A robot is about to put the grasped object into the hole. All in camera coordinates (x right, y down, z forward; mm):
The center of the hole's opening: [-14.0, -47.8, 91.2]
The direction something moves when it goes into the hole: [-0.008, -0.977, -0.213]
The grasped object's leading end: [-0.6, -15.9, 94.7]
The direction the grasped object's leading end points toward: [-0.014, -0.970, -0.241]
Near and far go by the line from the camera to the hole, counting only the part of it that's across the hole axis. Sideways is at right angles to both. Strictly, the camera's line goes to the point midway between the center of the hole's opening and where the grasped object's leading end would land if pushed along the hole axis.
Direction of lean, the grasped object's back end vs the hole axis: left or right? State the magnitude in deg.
0 deg
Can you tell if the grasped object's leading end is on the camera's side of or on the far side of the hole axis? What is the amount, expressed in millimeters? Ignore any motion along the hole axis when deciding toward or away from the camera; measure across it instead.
Camera's side, 4 mm
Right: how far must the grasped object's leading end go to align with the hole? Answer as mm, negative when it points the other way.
-13
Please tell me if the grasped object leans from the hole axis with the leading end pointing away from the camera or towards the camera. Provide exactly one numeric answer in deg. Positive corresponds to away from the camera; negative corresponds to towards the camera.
-2
